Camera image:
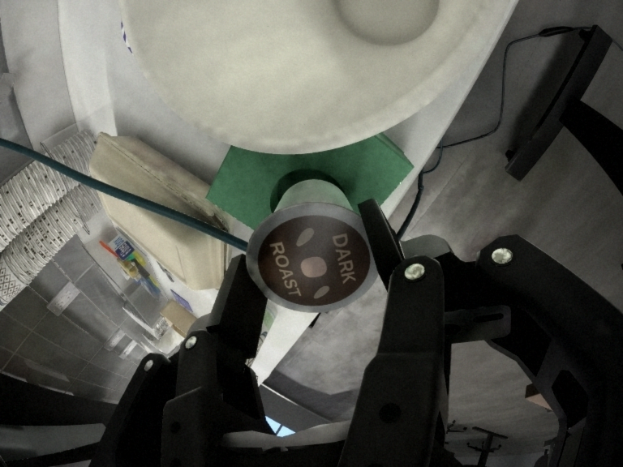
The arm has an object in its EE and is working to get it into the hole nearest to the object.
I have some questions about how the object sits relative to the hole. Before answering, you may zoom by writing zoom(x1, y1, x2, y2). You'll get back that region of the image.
zoom(220, 130, 410, 320)
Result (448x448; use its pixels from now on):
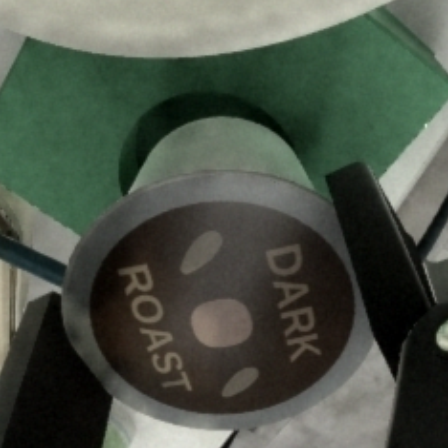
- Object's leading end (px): (222, 196)
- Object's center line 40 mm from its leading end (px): (221, 304)
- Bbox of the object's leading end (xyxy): [138, 116, 306, 267]
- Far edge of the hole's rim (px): (183, 255)
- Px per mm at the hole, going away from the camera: 3.9
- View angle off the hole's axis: 25°
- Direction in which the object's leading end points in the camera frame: [0.01, -0.51, 0.86]
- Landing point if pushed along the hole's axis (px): (226, 181)
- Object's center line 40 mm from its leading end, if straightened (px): (190, 300)

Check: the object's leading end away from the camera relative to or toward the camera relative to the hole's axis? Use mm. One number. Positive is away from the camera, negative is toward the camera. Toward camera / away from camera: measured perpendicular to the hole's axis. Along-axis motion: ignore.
-1

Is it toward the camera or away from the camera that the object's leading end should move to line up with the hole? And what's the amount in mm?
Away, 1 mm

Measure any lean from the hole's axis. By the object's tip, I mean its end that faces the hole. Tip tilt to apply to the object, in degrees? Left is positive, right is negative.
-7°

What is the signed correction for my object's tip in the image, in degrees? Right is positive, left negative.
7°
